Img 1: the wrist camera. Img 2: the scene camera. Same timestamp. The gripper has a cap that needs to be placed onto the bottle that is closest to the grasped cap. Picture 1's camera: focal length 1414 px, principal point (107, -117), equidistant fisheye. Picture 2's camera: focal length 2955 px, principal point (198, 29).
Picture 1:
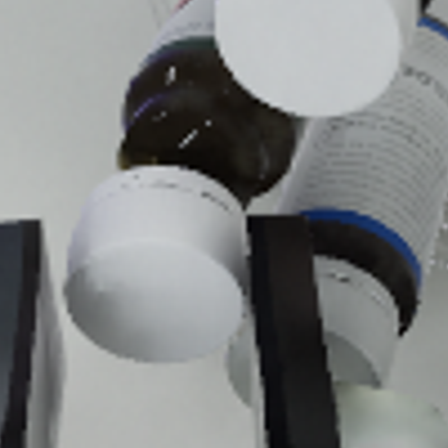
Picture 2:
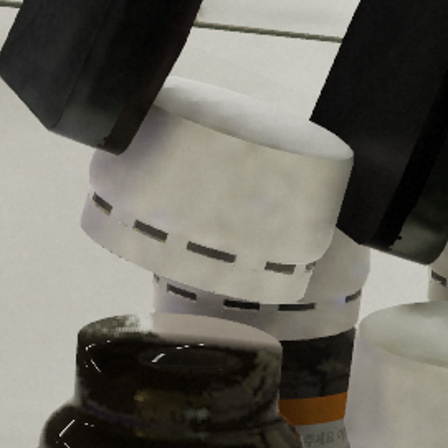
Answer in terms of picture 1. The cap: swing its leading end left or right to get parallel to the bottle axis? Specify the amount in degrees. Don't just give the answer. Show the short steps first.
Leading end at (163, 227)
10 mm back along its center line: (156, 285)
If it were straight, that would be at (136, 280)
The difference has a component of 20.4 px right
At about 8.47 px/mm, that's 20.4 / 8.47 = 2.4 mm
Its tail end leans asin(2.4 / 10) = 14° that way, so its leading end points left
Answer: 14° right
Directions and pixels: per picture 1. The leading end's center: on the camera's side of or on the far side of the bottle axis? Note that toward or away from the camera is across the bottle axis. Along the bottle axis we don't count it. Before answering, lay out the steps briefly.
Picture 1: leading end at (163, 227), bottle at (185, 173)
Picture 2: leading end at (191, 258), bottle at (180, 341)
Let g be the gap along the axis, d the offset away from picture 1's camera, and s the offset to the right in picture 1
s ≈ 0.7 mm
In picture 1 it looks 7.2 mm out along the axis: 0.67 g + 0.74 d = 7.2
In picture 2 it looks 7.3 mm out along the axis: 0.96 g - 0.28 d - 0.02 s = 7.3
Solving: g = 8.3 mm, d = 2.2 mm
Answer: far side
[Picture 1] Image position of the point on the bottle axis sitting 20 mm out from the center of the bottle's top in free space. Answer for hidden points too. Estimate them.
(132, 275)
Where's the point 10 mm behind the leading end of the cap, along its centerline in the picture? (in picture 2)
(227, 151)
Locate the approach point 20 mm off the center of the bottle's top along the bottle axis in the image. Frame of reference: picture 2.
(195, 121)
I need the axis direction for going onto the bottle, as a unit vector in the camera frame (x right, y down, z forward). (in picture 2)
[-0.07, 0.98, 0.18]
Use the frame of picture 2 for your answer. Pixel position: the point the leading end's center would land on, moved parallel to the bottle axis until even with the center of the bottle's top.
(185, 349)
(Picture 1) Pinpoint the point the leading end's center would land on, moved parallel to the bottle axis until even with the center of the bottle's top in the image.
(184, 187)
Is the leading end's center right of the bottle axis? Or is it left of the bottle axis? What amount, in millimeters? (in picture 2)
0.5 mm right
